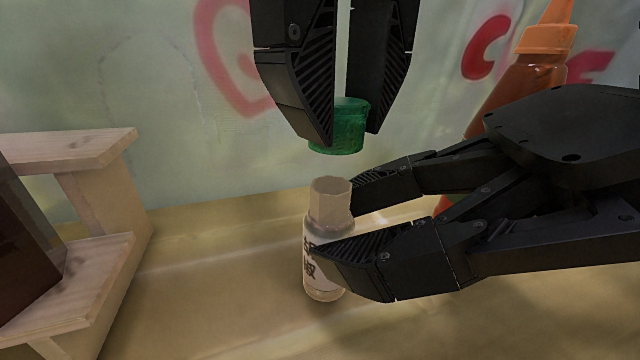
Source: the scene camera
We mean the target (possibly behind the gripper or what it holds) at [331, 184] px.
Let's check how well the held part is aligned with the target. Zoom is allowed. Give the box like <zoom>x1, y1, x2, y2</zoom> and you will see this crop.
<zoom>260, 50, 430, 220</zoom>
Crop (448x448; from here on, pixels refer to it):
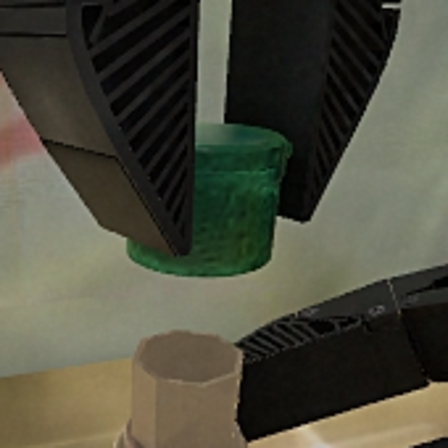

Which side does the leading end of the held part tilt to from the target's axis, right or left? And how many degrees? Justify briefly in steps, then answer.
Leading end at (198, 251)
20 mm back along its center line: (202, 162)
If it were straight, that would be at (204, 163)
The difference has a component of 1.6 px left
At about 4.69 px/mm, that's 1.6 / 4.69 = 0.3 mm
Its back end leans asin(0.3 / 20) = 1° that way, so its leading end points right
So: right, 1 deg
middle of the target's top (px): (189, 355)
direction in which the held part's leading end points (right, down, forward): [-0.02, 0.88, 0.47]
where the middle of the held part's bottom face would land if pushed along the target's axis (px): (191, 348)
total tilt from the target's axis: 1 deg
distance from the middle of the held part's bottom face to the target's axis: 3.9 mm
